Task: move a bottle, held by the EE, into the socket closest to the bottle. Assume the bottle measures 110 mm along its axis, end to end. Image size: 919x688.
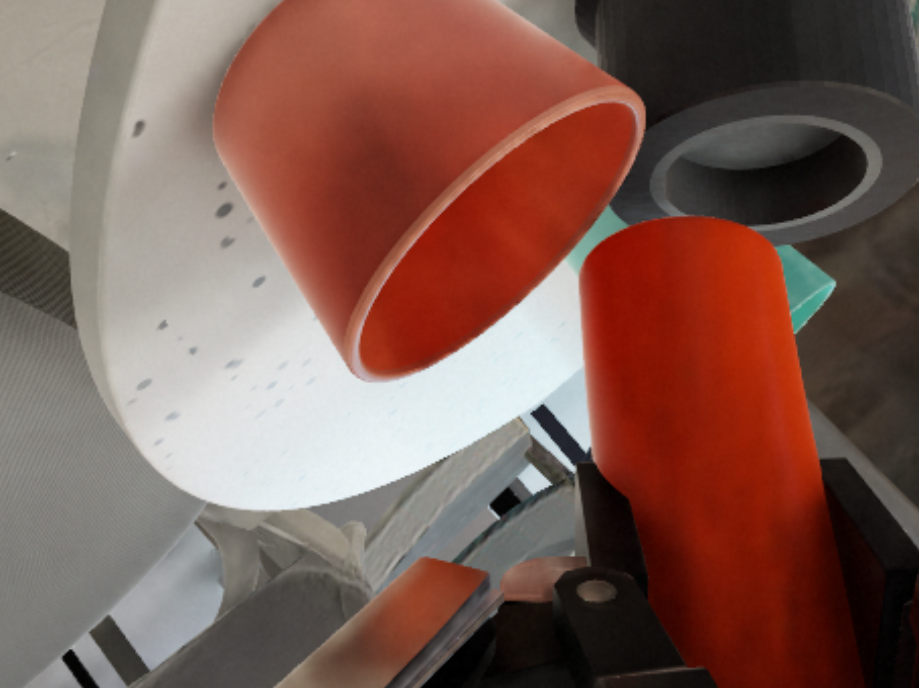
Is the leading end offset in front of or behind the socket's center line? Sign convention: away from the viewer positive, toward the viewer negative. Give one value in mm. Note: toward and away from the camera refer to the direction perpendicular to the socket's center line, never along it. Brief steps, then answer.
Leading end at (678, 270), socket at (763, 179)
Gap along the axis ≈ 19.0 mm
Pushed straight in, it lands at (671, 173)
Its miss has a component of 17.1 px toward the viewer
Scale that way ≈ 2.82 px/mm
Offset = 17.1 / 2.82 = 6.1 mm
So: -6.1
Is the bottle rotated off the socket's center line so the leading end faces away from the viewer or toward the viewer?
away
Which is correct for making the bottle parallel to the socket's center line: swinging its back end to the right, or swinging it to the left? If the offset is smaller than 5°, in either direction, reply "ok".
ok
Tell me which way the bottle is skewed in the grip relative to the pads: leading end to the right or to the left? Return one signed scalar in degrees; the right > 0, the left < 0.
2
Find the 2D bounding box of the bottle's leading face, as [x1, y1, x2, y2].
[579, 211, 780, 320]
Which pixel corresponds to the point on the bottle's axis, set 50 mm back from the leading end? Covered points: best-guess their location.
(699, 551)
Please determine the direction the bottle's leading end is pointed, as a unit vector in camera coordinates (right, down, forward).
[0.01, -0.88, 0.47]
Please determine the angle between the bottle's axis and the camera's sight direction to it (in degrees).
57°
